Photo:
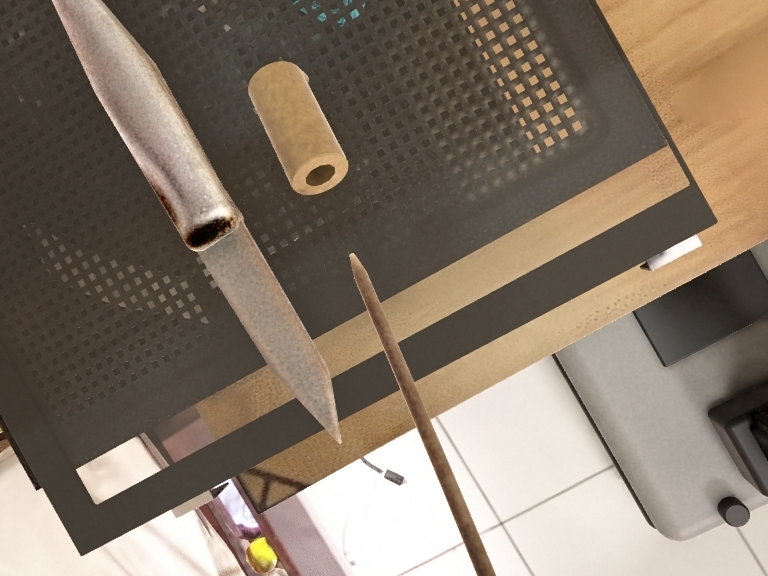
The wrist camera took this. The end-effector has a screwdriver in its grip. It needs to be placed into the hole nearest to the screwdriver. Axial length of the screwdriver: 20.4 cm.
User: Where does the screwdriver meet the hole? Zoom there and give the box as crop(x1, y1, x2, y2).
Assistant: crop(230, 160, 440, 370)
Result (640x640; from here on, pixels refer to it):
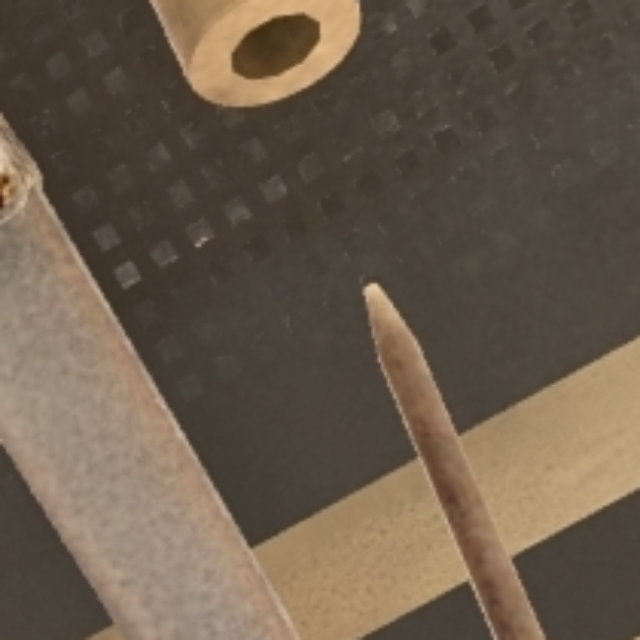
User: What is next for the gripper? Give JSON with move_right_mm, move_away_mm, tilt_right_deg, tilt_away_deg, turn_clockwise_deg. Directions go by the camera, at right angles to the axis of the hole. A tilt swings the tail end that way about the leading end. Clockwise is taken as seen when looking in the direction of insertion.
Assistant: {"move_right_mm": 2.0, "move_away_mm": -7.6, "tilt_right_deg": 3, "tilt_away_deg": 9, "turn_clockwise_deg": 0}
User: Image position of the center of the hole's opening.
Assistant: (276, 47)
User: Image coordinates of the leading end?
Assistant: (371, 288)
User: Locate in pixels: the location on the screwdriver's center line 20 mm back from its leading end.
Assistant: (438, 448)
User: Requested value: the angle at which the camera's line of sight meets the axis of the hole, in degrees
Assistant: 57
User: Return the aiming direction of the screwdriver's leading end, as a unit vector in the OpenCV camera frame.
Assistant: [-0.34, -0.79, 0.51]
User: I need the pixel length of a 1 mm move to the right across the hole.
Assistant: 9.8
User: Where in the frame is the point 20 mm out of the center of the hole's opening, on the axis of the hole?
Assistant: (352, 203)
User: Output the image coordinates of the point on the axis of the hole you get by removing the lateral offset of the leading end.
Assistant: (375, 248)
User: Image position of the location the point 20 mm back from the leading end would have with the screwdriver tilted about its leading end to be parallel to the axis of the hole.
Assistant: (452, 456)
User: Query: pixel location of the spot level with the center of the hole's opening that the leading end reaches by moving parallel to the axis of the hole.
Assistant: (276, 92)
